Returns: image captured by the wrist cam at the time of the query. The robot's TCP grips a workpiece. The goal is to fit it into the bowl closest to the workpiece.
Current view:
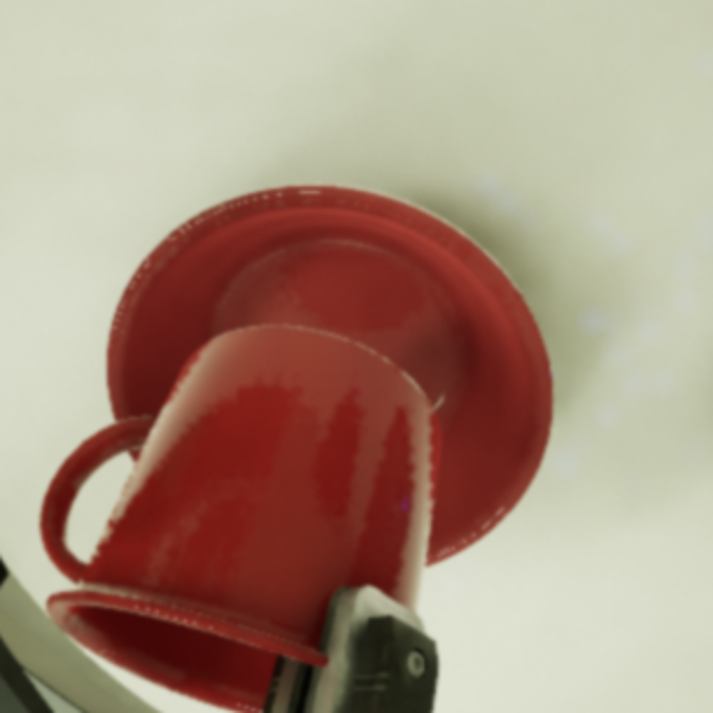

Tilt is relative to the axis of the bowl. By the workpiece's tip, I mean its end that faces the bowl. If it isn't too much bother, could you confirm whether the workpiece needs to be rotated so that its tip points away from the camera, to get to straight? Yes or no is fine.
Yes

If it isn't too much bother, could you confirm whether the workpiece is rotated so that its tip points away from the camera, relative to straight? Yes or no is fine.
No

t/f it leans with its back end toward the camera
false

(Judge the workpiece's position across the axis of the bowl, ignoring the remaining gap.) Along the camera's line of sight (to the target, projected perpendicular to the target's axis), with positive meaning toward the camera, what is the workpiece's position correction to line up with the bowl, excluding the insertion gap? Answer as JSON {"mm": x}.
{"mm": -18}
